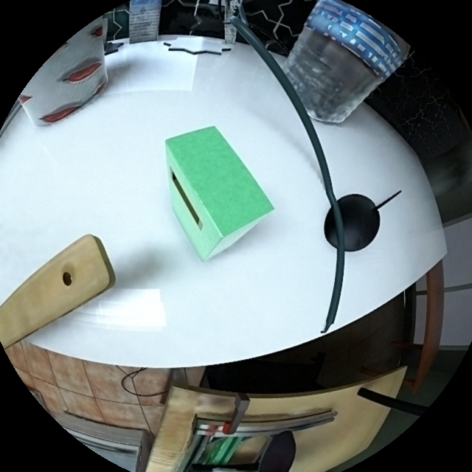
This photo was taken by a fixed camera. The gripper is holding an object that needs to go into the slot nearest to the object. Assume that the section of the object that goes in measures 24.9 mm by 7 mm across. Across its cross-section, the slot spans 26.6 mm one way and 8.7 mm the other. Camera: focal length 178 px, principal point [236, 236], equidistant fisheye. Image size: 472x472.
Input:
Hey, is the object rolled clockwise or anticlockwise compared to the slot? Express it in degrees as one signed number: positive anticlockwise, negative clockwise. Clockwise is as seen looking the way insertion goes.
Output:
-4
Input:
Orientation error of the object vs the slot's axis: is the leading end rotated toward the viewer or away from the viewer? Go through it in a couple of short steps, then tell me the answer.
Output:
If it were straight, the object would be seen about 109° from end-on
It's seen about 111° from end-on
Its rear end leans 111 - 109 = 2° away from the viewer, so its leading end points toward the viewer
So: Toward
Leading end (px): [105, 256]
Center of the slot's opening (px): [184, 197]
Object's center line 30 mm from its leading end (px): [60, 285]
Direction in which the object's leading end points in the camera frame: [0.82, -0.46, 0.33]
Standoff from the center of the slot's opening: 43.3 mm
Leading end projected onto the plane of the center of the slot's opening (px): [190, 209]
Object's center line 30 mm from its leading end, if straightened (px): [59, 286]
